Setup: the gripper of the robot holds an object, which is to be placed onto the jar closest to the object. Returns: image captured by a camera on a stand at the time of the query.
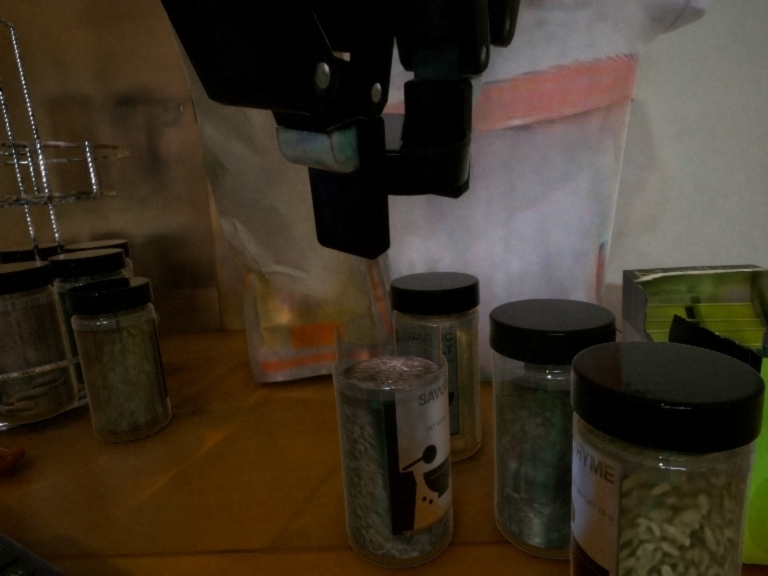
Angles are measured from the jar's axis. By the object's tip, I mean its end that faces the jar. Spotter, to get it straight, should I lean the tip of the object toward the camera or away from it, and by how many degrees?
Toward the camera, 18°

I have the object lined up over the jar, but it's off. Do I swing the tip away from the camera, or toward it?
Toward the camera.

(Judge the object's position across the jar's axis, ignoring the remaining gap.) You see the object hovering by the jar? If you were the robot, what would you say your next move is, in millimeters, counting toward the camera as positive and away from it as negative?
-22.5 mm

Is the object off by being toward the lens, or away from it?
Toward the lens, 22.5 mm.

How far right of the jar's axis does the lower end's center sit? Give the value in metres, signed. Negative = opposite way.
0.0053

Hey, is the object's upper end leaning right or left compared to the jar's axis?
Right
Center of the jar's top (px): (389, 361)
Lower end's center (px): (393, 169)
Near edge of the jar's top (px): (390, 384)
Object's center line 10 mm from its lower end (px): (395, 136)
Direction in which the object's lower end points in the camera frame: [-0.05, 0.85, 0.52]
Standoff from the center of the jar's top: 0.0709 m
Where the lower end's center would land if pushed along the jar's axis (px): (405, 384)
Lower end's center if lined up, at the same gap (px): (377, 170)
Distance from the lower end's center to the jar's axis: 0.0231 m
